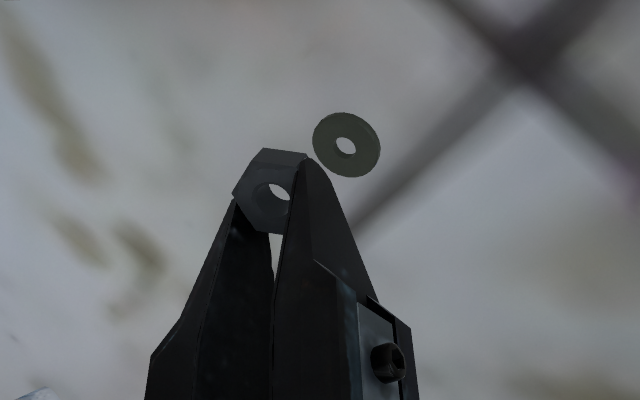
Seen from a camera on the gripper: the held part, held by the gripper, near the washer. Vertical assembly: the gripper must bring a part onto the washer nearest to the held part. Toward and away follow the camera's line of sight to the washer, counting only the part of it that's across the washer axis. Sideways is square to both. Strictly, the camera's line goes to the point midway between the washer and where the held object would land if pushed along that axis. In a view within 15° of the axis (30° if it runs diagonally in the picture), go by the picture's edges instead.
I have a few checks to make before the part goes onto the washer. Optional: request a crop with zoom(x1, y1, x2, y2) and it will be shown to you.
zoom(200, 20, 450, 270)
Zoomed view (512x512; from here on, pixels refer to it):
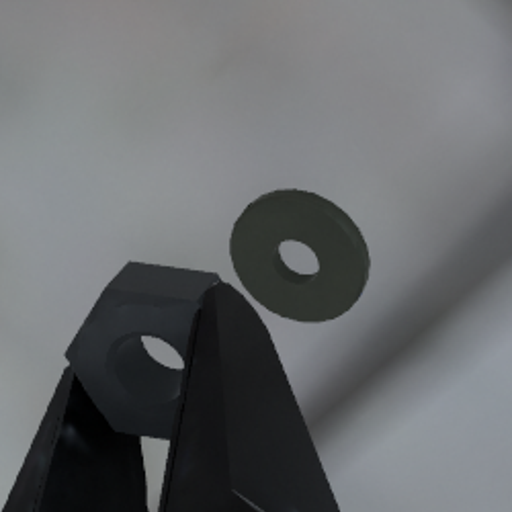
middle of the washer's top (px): (295,262)
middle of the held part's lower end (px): (176,334)
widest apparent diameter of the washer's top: 146 px
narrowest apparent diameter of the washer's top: 117 px
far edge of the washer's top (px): (260,307)
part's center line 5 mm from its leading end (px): (159,357)
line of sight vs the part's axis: 33°
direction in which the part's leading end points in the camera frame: [0.28, -0.46, 0.85]
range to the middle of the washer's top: 14.1 cm
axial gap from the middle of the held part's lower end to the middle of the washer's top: 22 mm
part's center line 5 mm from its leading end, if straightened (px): (153,362)
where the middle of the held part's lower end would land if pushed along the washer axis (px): (261,228)

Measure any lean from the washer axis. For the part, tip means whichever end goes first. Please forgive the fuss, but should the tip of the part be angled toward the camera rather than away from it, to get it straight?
Yes

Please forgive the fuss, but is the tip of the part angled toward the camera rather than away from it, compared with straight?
No

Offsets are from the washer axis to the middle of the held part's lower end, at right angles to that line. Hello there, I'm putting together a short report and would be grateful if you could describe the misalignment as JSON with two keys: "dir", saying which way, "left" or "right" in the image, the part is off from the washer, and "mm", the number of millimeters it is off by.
{"dir": "left", "mm": 5}

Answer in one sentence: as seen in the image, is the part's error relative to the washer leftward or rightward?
Its error is leftward.

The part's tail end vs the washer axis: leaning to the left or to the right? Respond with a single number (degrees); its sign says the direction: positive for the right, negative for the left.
2
